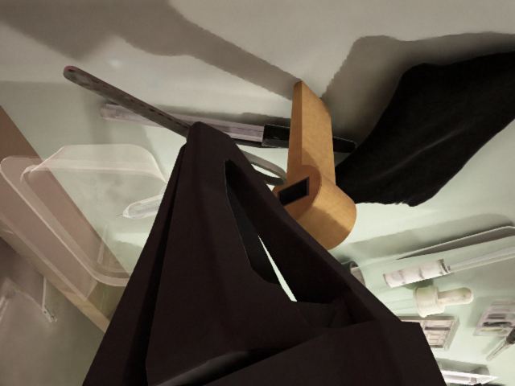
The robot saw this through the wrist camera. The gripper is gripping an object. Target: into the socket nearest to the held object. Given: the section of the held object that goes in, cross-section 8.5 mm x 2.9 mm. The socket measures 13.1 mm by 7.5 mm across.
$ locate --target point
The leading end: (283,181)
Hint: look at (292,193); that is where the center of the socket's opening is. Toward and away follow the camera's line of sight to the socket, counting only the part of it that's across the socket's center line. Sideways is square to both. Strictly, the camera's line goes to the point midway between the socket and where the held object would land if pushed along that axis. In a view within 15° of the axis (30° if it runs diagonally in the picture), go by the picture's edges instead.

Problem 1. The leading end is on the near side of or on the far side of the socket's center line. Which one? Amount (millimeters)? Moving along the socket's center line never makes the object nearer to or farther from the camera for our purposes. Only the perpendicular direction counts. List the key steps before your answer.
Leading end at (283,181), socket at (292,193)
Gap along the axis ≈ 4.5 mm
Pushed straight in, it lands at (291,187)
Its miss has a component of 4.7 px to the far side
Scale that way ≈ 1.58 px/mm
Offset = 4.7 / 1.58 = 3.0 mm
Final answer: Far side, 3.0 mm

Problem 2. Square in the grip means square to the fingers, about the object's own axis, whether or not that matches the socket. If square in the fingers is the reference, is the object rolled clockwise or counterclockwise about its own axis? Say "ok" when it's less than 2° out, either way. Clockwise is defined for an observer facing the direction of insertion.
Clockwise

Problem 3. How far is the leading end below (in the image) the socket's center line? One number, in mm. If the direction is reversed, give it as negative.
-1.4

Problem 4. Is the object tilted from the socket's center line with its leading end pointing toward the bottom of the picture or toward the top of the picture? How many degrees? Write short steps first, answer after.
Leading end at (283,181)
50 mm back along its center line: (173,126)
If it were straight, that would be at (179,97)
The difference has a component of 25.8 px toward the bottom of the picture
At about 3.33 px/mm, that's 25.8 / 3.33 = 7.7 mm
Its tail end leans asin(7.7 / 50) = 9° that way, so its leading end points toward the top of the picture
Final answer: Up, 9°

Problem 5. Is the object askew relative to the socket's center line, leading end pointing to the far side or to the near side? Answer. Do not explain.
Far side

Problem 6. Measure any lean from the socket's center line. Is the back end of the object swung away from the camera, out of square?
No
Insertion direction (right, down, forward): [0.67, 0.50, 0.54]
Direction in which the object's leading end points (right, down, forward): [0.69, 0.31, 0.66]
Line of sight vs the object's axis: 46°
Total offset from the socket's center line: 3.3 mm
